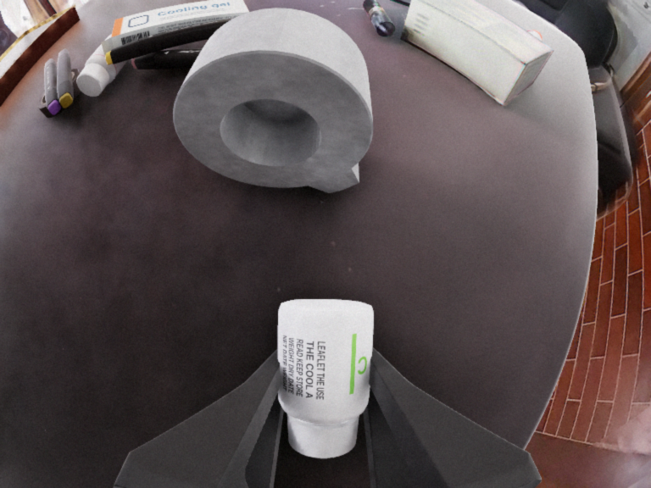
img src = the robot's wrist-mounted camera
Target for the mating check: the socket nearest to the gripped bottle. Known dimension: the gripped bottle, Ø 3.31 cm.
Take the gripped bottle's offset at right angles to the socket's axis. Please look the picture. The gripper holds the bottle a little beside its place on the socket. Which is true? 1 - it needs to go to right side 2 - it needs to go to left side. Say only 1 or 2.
2
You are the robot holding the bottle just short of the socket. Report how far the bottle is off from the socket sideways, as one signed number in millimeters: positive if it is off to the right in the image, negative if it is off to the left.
+25.1 mm
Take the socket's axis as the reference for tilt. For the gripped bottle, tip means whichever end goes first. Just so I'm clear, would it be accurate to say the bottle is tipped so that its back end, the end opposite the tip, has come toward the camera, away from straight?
No
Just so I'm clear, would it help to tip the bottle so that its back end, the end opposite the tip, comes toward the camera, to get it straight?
Yes
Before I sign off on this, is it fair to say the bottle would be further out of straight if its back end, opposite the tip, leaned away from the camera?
Yes
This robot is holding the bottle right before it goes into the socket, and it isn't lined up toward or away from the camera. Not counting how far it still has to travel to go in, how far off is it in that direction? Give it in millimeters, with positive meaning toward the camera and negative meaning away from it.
-14.2 mm
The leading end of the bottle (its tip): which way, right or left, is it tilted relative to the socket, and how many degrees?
Left, 2°
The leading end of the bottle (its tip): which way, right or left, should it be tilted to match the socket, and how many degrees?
Right, 2°
